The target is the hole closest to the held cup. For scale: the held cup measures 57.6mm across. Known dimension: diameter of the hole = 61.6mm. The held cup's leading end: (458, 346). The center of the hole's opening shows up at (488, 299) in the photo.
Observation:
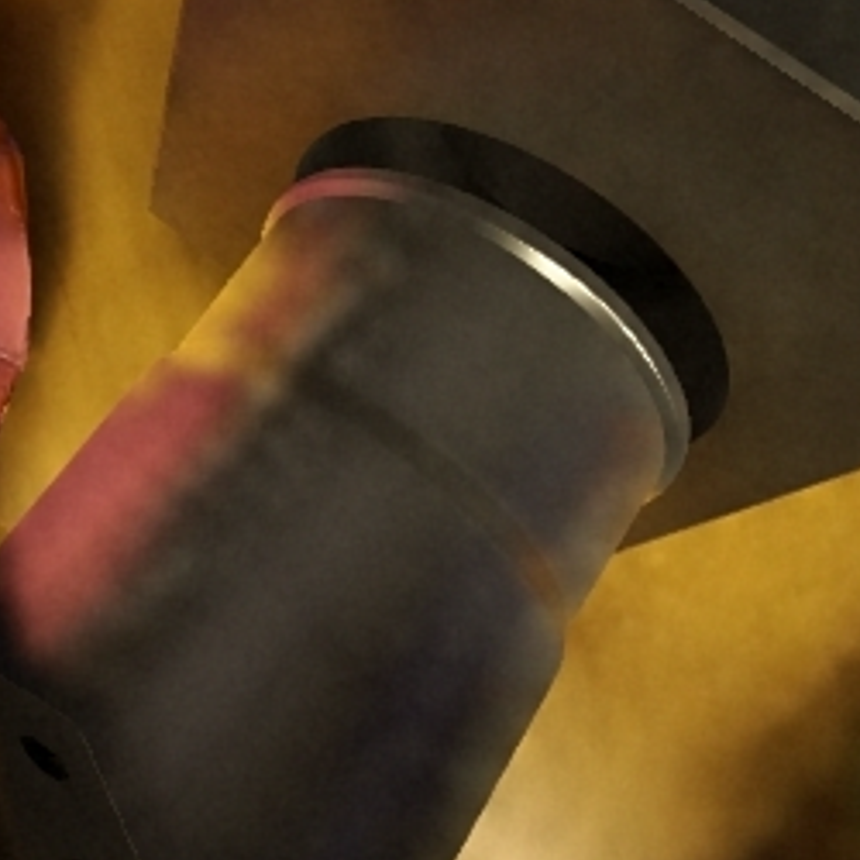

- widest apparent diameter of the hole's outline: 490 px
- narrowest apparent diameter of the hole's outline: 250 px
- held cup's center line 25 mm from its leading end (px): (349, 503)
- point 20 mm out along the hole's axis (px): (409, 416)
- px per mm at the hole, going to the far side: 3.9
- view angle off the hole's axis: 59°
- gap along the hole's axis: 9.6 mm
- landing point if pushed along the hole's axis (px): (494, 291)
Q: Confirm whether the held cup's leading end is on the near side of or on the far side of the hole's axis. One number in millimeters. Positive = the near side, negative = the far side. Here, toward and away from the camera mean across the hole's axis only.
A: +2.5
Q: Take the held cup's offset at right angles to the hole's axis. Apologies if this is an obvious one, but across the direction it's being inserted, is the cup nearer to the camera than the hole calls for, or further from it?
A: nearer
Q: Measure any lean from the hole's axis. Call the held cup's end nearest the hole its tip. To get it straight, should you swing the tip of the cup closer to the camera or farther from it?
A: closer
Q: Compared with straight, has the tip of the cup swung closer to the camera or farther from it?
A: farther
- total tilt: 2°
